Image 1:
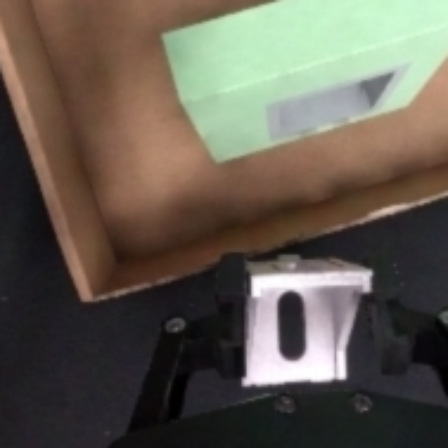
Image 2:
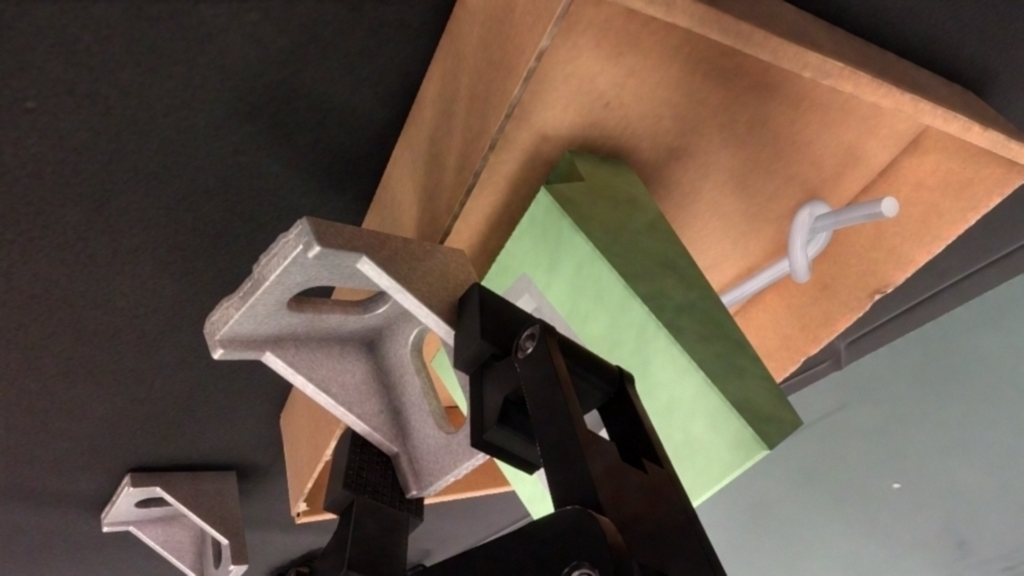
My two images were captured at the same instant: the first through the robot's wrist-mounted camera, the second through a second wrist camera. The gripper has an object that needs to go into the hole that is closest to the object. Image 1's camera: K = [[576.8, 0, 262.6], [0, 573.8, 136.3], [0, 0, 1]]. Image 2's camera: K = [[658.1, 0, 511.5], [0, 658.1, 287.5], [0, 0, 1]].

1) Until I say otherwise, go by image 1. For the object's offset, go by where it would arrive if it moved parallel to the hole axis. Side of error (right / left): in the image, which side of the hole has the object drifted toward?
Left

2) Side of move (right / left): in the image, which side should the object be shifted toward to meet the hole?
Right

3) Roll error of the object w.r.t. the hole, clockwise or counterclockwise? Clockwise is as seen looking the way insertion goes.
clockwise

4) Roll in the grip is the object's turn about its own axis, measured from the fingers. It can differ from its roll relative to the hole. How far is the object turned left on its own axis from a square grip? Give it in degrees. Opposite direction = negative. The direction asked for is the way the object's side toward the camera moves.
-9

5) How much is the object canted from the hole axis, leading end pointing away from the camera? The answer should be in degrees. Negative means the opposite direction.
-4

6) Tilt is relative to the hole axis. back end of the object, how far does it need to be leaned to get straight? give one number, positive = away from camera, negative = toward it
-4°

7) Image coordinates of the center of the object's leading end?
x=297, y=258

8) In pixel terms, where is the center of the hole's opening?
x=331, y=107

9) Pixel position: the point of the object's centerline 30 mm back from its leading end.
x=301, y=357

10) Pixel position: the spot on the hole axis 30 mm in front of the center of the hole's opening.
x=361, y=194

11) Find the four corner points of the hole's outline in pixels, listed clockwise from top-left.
x=279, y=105, x=396, y=70, x=372, y=109, x=279, y=137

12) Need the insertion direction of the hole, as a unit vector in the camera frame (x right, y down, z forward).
[-0.29, -0.93, 0.22]

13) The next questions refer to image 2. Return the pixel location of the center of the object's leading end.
x=452, y=366

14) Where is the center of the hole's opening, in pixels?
x=537, y=384

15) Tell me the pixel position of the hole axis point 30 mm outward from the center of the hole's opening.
x=456, y=418

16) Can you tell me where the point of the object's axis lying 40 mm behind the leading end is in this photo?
x=284, y=370

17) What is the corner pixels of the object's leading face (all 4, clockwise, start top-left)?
x=413, y=308, x=435, y=289, x=497, y=432, x=471, y=450

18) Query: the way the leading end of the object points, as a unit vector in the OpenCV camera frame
[0.61, 0.08, 0.79]

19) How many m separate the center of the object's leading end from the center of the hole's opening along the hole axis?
0.0433 m

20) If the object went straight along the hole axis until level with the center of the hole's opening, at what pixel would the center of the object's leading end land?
x=580, y=323

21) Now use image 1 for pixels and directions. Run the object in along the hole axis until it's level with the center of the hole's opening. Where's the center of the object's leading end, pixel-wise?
x=258, y=130

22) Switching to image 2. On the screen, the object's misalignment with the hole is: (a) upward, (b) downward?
(a) upward
